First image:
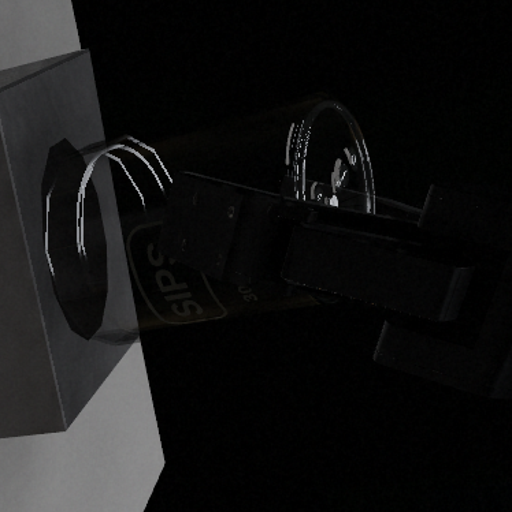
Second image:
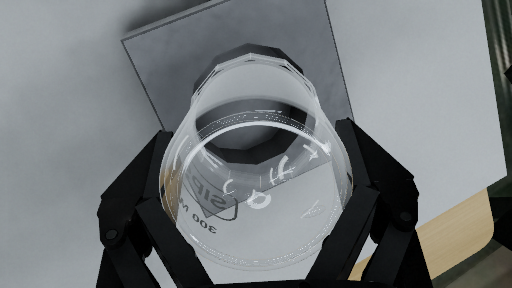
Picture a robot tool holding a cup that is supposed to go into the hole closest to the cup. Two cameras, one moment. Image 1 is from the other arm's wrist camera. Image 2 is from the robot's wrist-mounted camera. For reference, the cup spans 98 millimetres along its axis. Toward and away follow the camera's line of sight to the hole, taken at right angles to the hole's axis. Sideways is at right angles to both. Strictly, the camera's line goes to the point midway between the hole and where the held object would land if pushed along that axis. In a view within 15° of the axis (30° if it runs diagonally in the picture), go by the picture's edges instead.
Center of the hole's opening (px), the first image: (77, 241)
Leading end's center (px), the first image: (102, 247)
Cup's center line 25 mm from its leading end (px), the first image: (156, 235)
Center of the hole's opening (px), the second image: (252, 107)
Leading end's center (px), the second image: (255, 118)
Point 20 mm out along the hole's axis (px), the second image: (261, 115)
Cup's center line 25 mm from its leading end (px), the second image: (255, 131)
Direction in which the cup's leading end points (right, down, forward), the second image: [0.00, -0.35, 0.94]
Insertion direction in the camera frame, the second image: [-0.28, -0.33, 0.90]
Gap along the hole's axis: 10.8 mm
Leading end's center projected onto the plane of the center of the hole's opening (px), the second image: (250, 113)
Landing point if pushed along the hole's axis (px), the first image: (77, 251)

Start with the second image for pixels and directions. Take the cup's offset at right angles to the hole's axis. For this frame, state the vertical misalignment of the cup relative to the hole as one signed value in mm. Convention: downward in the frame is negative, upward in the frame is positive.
-4.0 mm

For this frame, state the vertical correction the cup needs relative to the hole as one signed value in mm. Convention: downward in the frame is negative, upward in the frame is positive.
+4.0 mm

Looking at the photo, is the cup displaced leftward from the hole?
Yes

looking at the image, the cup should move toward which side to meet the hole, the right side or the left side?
the right side

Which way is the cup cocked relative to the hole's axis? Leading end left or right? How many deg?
Right, 16°

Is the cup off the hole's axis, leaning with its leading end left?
No

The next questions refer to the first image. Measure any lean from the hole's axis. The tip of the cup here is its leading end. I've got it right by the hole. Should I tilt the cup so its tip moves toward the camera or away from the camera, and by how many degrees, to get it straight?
Tip toward the camera, 16°

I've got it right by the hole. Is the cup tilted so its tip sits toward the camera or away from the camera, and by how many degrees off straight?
Tip away from the camera, 16°

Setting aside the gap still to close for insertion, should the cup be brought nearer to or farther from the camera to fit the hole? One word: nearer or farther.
farther
